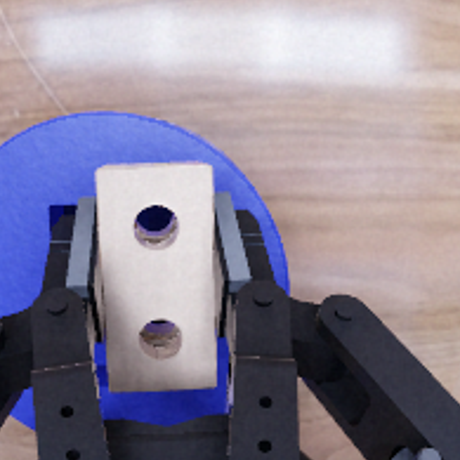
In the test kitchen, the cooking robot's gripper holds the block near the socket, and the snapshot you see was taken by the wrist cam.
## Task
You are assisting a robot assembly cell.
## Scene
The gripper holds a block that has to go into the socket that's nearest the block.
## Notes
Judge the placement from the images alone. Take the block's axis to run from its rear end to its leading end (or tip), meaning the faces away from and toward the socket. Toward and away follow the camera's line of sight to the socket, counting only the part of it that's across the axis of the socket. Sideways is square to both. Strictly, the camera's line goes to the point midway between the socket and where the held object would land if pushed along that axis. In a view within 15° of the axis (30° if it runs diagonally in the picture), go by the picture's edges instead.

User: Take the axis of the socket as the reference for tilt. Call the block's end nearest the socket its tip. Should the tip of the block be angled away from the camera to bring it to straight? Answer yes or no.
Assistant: no
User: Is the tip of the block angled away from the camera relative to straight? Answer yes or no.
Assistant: yes
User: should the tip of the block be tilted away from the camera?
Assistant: no
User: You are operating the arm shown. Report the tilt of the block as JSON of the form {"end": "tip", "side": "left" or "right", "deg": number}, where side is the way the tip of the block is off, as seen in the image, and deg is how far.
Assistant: {"end": "tip", "side": "left", "deg": 5.5}
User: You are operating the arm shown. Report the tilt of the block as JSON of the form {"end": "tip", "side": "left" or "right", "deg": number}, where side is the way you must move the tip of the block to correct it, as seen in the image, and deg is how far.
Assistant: {"end": "tip", "side": "right", "deg": 5.5}
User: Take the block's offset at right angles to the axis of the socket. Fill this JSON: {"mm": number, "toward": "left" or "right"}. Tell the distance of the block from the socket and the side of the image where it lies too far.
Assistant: {"mm": 8.7, "toward": "right"}
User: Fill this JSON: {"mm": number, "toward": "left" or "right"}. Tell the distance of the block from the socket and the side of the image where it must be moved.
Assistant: {"mm": 8.7, "toward": "left"}
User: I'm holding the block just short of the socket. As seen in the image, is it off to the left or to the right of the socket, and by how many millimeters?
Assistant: To the right, 8.7 mm
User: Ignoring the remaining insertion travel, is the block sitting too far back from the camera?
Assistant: No.
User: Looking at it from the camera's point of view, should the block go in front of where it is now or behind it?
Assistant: behind
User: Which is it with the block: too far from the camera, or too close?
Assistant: Too close to the camera, 21.3 mm.
